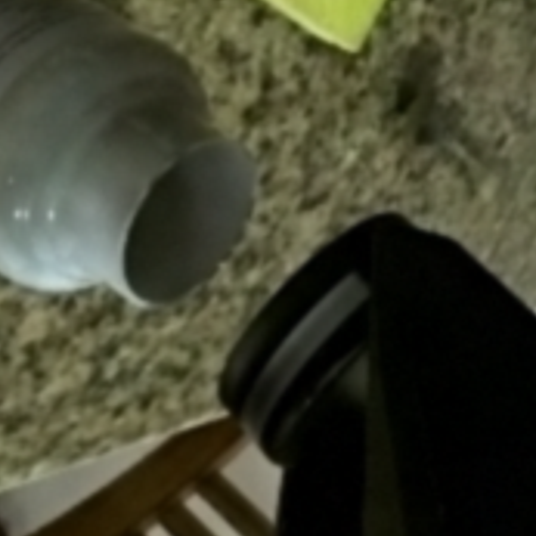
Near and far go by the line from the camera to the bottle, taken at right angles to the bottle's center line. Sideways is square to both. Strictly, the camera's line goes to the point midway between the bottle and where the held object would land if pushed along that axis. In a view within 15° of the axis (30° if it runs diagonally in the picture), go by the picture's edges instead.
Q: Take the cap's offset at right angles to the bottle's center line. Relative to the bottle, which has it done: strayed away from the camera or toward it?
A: away
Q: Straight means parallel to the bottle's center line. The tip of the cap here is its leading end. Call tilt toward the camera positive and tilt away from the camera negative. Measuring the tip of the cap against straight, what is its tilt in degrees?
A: +9.6°
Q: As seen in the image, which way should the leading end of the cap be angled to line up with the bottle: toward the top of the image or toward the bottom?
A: bottom
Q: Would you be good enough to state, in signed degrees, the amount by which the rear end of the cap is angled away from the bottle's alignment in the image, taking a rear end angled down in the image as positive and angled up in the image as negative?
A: +11.5°
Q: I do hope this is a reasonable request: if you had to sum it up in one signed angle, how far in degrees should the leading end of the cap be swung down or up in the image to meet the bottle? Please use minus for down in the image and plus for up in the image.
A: -11.5°
